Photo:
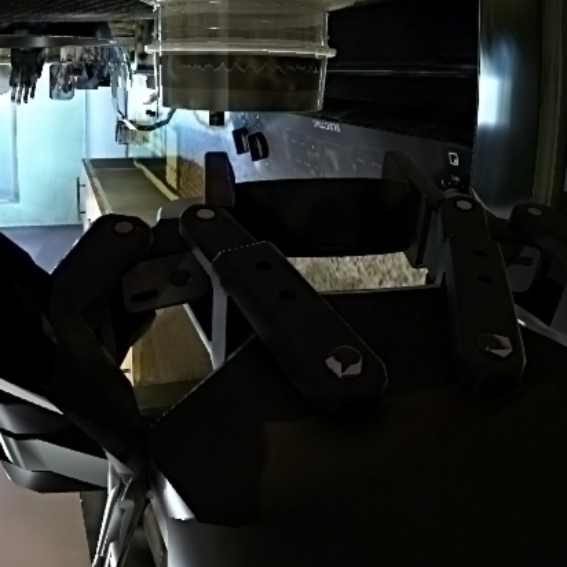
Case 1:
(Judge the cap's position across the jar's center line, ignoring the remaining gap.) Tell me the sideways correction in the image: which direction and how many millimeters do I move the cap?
Left, 23.5 mm
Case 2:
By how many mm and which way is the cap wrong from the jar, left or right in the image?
23.5 mm right
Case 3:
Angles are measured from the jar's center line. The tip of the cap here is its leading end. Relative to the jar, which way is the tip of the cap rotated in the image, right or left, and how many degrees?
Left, 3 degrees
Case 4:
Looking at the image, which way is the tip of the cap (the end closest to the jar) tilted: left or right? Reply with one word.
left
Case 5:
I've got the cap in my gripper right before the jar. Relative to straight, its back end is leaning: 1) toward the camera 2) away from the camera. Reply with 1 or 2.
1
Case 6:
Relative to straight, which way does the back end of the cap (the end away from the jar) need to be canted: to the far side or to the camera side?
Far side
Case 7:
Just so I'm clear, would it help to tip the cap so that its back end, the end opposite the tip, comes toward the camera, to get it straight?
No
